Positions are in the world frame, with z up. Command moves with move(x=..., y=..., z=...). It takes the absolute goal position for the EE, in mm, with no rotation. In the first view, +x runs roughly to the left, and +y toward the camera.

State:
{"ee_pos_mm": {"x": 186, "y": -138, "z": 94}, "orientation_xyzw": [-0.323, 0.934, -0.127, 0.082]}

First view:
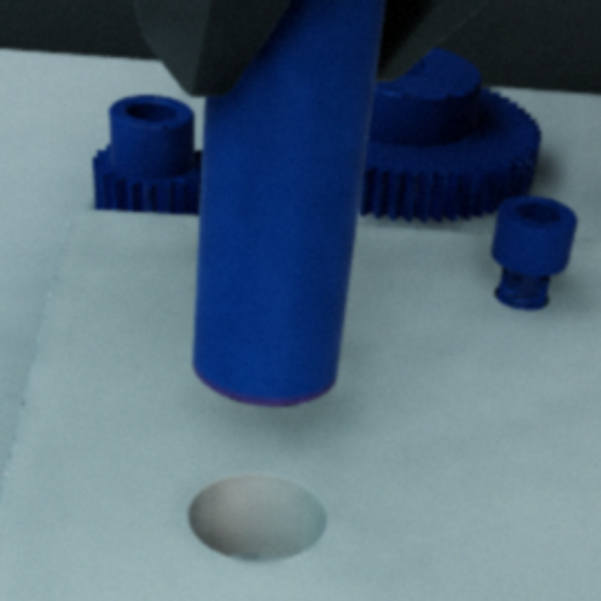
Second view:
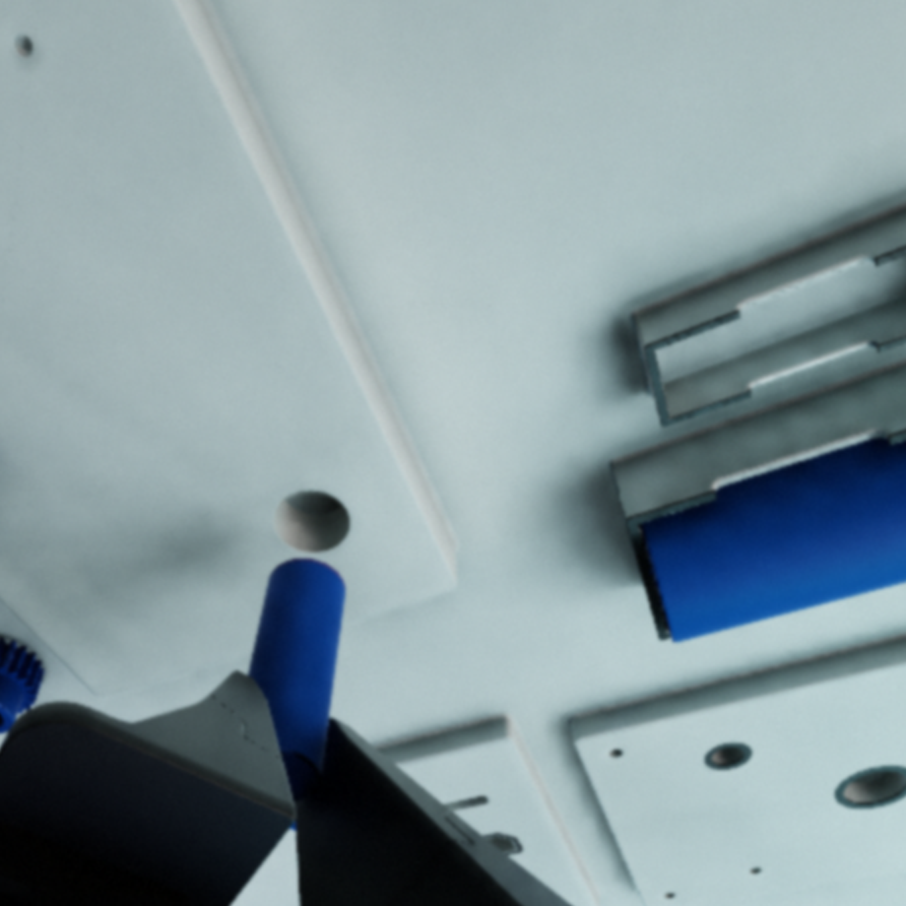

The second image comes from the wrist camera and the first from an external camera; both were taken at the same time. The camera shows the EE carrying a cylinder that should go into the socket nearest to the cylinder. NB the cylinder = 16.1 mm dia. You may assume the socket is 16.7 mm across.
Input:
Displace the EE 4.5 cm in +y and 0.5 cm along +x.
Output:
move(x=191, y=-93, z=94)
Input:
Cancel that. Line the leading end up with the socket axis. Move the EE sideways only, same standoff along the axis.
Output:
move(x=186, y=-138, z=94)
